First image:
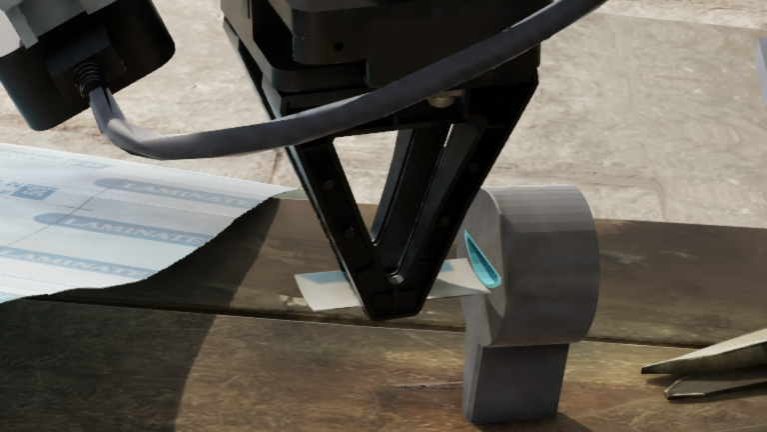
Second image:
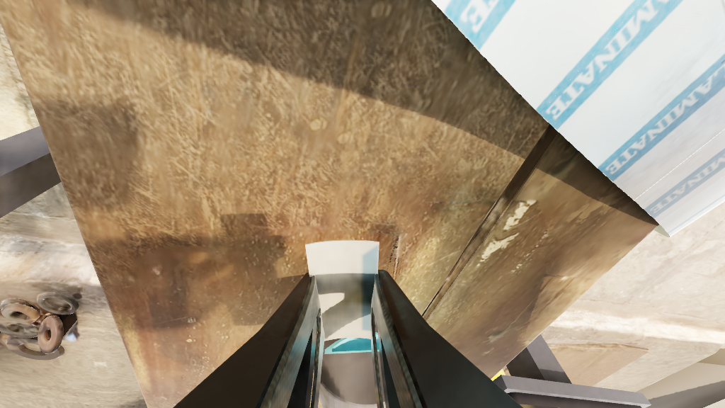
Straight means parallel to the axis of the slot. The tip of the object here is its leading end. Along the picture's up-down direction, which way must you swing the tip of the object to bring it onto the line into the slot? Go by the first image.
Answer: Downward
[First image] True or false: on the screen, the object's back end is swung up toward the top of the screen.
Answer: False
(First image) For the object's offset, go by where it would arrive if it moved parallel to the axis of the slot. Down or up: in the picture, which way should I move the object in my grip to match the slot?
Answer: up
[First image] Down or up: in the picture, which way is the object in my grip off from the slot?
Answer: down
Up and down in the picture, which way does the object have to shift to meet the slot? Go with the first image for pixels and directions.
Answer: Up
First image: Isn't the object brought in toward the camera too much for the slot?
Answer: Yes
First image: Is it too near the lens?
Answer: Yes
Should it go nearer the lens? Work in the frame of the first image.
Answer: No
